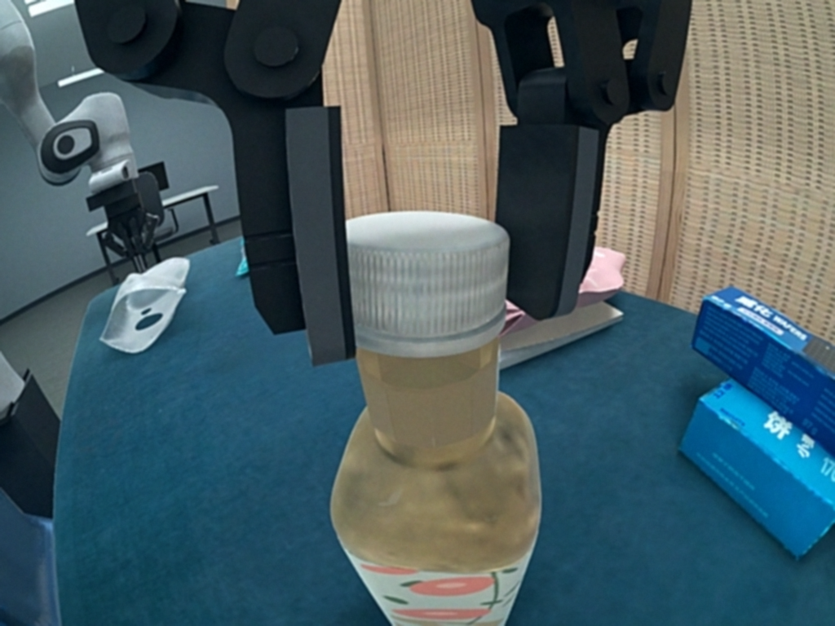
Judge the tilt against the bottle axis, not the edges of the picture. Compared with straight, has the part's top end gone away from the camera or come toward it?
Away

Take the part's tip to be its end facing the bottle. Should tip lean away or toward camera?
away

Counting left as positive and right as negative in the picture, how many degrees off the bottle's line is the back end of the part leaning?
-5.6°

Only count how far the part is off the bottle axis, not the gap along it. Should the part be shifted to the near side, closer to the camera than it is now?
Yes

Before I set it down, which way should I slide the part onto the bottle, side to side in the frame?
Right

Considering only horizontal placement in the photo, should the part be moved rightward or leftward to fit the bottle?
It should be moved rightward.
